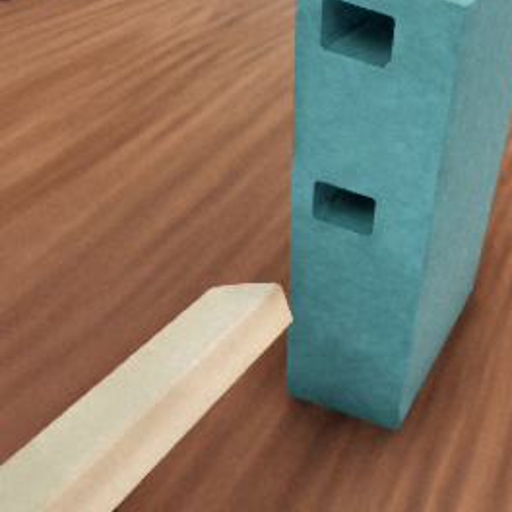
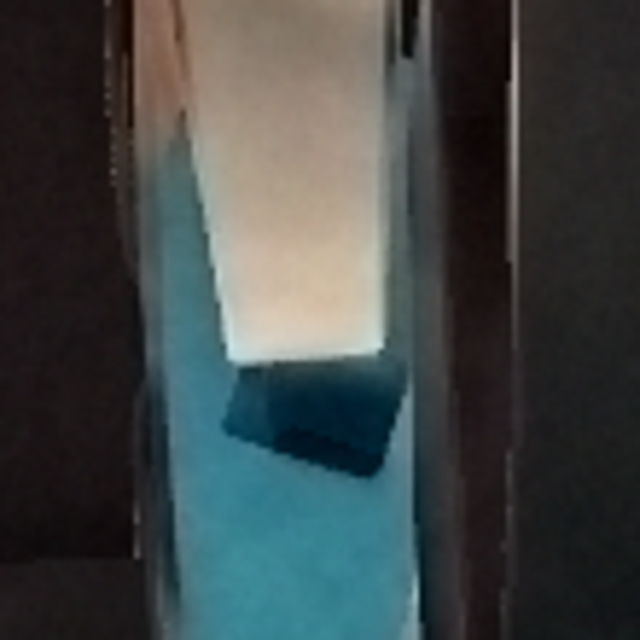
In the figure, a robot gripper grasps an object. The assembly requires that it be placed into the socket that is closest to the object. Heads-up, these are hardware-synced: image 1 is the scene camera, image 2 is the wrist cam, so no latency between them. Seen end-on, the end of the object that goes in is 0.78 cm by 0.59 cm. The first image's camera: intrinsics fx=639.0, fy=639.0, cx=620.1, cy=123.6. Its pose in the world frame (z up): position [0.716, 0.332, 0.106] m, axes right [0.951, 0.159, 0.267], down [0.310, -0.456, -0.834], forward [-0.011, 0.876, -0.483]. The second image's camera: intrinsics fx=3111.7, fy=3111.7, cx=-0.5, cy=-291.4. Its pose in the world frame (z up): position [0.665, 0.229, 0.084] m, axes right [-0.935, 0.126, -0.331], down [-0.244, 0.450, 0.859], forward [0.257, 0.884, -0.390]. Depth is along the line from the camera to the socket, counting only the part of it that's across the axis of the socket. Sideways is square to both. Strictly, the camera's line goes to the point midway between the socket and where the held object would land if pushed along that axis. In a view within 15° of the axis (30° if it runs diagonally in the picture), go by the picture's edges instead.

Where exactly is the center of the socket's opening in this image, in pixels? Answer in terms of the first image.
(343, 208)

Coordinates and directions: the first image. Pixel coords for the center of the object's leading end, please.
(259, 300)

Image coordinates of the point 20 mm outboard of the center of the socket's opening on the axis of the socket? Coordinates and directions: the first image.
(245, 313)

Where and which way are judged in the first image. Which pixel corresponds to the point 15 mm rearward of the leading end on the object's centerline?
(146, 405)

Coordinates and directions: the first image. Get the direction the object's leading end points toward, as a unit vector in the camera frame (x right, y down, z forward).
[0.17, -0.39, 0.90]

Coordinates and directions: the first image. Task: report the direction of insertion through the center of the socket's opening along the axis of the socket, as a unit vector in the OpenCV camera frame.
[0.16, -0.46, 0.88]

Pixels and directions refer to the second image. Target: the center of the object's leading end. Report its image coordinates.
(301, 305)

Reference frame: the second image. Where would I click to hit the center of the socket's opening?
(316, 398)

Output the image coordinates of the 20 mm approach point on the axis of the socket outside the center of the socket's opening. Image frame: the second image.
(301, 293)

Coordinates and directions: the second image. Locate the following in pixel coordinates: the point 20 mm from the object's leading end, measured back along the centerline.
(289, 207)

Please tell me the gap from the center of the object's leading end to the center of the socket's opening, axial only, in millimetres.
17.8

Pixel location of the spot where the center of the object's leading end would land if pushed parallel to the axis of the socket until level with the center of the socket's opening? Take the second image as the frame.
(314, 397)

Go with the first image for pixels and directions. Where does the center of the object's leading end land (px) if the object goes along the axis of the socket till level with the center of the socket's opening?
(344, 209)

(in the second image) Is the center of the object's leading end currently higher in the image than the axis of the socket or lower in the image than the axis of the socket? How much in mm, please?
0.0 mm

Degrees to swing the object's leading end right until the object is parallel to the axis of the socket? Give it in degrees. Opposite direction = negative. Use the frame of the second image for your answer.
1

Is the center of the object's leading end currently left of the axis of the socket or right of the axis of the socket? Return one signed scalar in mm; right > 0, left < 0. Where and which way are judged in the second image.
-0.1

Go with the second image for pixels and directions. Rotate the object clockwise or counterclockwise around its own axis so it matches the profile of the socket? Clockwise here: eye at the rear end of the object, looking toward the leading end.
Clockwise

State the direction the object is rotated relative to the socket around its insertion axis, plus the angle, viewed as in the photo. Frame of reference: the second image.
counterclockwise, 20°

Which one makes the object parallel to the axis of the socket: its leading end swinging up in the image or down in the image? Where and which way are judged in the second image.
Down

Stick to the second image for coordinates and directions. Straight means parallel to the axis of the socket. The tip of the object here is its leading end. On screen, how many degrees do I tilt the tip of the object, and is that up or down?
4°, down
